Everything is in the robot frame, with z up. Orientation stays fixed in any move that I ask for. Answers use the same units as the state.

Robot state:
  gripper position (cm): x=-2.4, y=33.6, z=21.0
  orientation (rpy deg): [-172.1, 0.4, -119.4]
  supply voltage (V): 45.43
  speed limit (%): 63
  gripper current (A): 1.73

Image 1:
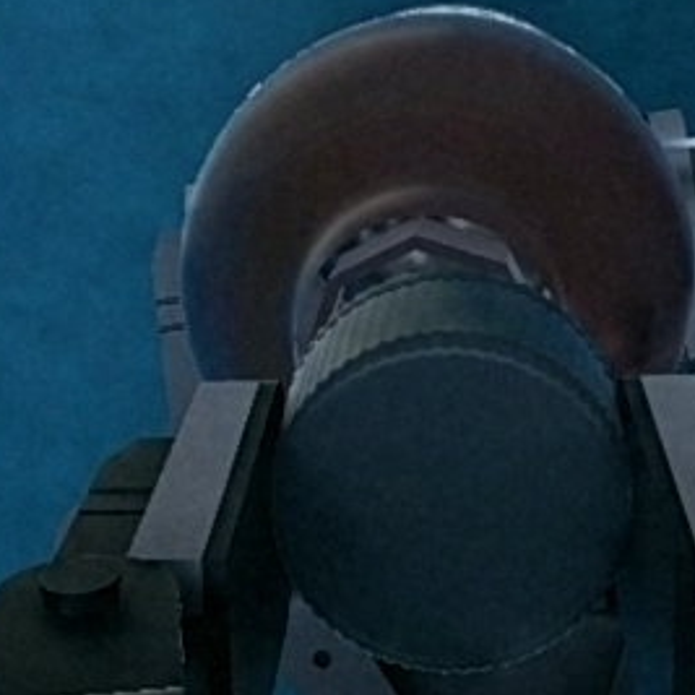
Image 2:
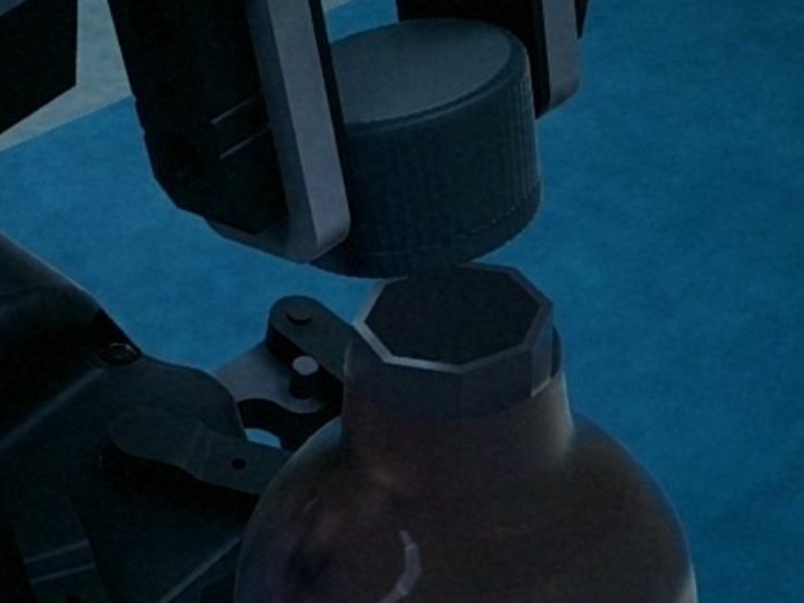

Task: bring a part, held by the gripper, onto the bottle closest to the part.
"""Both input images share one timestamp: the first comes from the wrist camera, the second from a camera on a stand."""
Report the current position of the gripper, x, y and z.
x=-2.4, y=33.6, z=21.0
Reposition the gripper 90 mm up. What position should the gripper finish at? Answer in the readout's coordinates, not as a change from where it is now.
x=-2.4, y=33.6, z=30.0
